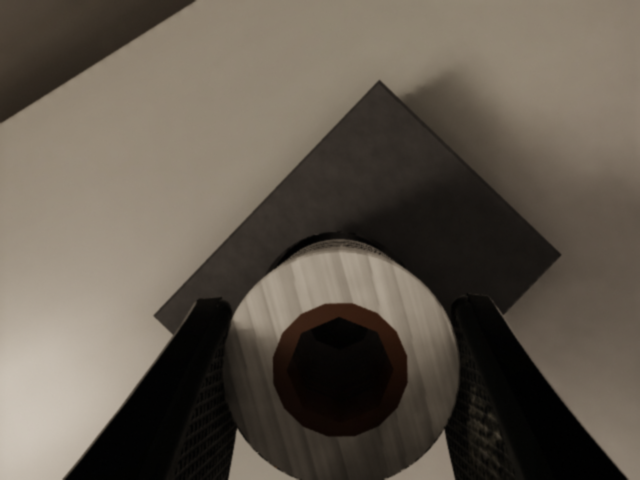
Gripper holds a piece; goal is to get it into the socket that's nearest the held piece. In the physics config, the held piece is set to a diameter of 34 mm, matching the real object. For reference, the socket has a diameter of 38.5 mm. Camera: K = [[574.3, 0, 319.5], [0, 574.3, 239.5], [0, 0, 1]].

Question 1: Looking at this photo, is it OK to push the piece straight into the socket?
Yes. It's lined up and straight, so slide it straight in.
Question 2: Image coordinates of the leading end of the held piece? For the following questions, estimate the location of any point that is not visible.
(339, 315)
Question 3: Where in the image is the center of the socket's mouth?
(337, 314)
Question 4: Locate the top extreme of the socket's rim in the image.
(337, 231)
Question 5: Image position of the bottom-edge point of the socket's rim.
(337, 396)
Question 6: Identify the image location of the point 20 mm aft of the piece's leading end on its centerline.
(339, 333)
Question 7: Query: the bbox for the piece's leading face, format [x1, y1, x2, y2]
[263, 239, 416, 391]
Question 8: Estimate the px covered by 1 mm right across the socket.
4.3
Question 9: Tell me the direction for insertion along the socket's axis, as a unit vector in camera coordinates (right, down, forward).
[0.01, -0.01, 1.00]
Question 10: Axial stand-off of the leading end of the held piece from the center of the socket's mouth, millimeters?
Can't tell exactly from nearly end-on: probably 0 to 10 mm. A side view would settle it.
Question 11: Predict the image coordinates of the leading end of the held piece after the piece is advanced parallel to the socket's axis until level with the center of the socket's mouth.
(338, 311)
